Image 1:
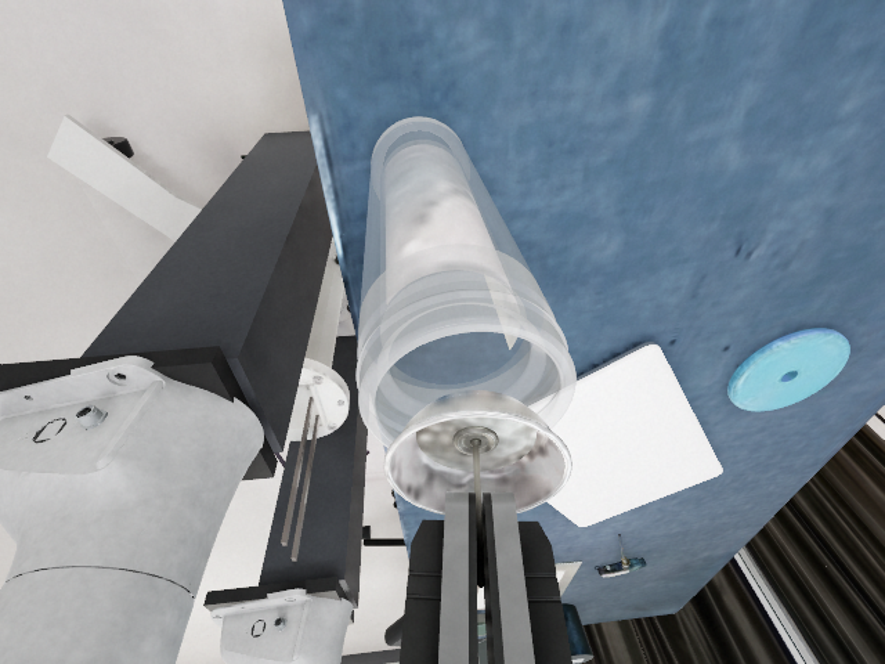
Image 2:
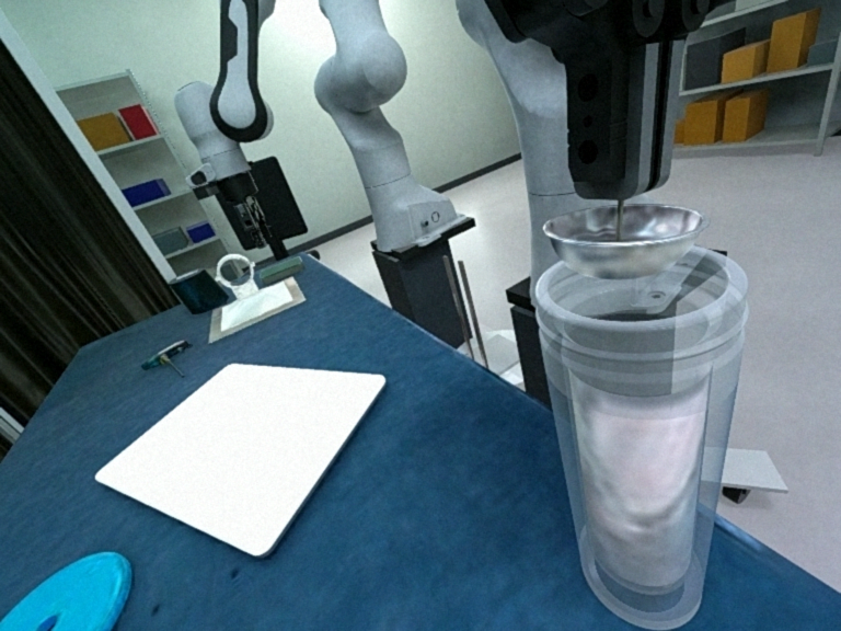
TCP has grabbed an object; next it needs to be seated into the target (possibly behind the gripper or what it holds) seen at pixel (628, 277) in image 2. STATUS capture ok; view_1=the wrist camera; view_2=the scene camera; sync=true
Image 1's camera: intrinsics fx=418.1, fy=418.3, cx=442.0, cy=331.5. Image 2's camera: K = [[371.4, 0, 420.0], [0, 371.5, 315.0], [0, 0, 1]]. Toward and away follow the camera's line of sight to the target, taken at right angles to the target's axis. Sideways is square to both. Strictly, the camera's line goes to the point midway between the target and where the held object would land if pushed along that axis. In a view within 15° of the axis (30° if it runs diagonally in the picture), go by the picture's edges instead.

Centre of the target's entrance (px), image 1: (469, 404)
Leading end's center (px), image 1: (475, 426)
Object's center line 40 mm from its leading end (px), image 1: (480, 582)
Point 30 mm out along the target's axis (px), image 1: (487, 506)
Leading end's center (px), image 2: (616, 264)
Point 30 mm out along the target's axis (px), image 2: (627, 189)
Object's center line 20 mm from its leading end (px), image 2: (620, 204)
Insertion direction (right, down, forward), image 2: [0.27, 0.84, 0.47]
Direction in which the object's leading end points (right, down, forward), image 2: [0.16, 0.88, 0.44]
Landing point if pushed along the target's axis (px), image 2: (616, 276)
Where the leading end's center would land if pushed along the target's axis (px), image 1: (472, 412)

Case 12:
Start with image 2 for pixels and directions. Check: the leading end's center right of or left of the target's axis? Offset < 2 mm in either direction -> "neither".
Left

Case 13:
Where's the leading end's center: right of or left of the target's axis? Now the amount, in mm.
Left, 3.5 mm

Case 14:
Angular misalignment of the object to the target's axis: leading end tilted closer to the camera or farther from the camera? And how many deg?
Closer, 5.2°

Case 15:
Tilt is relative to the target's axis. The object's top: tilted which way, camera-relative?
Away from the camera.

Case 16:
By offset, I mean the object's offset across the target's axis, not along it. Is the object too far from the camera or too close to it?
Too far from the camera, by 1.2 mm.

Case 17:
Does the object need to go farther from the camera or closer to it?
Closer to the camera, by 1.2 mm.

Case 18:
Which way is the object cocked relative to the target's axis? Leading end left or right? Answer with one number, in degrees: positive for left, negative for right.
+4.7

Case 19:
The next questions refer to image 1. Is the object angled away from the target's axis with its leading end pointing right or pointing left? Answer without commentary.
Right

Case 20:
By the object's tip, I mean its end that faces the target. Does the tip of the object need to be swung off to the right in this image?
No.

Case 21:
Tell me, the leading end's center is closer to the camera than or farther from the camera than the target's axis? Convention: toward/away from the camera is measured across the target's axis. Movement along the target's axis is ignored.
Farther

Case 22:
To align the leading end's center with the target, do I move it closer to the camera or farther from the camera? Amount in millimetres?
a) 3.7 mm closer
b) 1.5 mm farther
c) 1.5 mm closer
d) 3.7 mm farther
a
